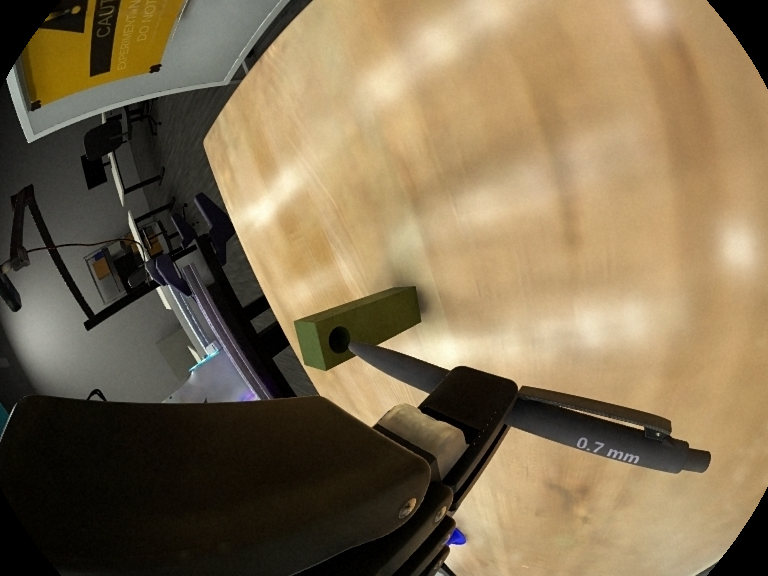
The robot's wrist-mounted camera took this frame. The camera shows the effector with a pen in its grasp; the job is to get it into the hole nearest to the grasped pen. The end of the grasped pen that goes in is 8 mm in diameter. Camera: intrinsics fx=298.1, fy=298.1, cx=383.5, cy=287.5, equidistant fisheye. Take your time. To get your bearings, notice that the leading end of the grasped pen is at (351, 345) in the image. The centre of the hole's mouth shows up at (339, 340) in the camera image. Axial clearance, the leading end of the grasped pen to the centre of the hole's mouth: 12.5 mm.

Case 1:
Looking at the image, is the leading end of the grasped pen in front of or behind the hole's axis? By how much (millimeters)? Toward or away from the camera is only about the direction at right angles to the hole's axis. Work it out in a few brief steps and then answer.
Leading end at (351, 345), hole at (339, 340)
Gap along the axis ≈ 12.5 mm
Pushed straight in, it lands at (333, 342)
Its miss has a component of 5.7 px toward the viewer
Scale that way ≈ 1.66 px/mm
Offset = 5.7 / 1.66 = 3.4 mm
So: 3.4 mm in front
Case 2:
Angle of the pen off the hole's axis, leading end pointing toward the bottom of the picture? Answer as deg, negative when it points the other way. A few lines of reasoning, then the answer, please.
Leading end at (351, 345)
50 mm back along its center line: (450, 385)
If it were straight, that would be at (453, 357)
The difference has a component of 27.7 px toward the bottom of the picture
At about 3.02 px/mm, that's 27.7 / 3.02 = 9.2 mm
Its rear end leans asin(9.2 / 50) = 11° that way, so its leading end points toward the top of the picture
So: -11
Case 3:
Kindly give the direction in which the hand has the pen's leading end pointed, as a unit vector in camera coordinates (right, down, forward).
[-0.72, -0.14, 0.68]
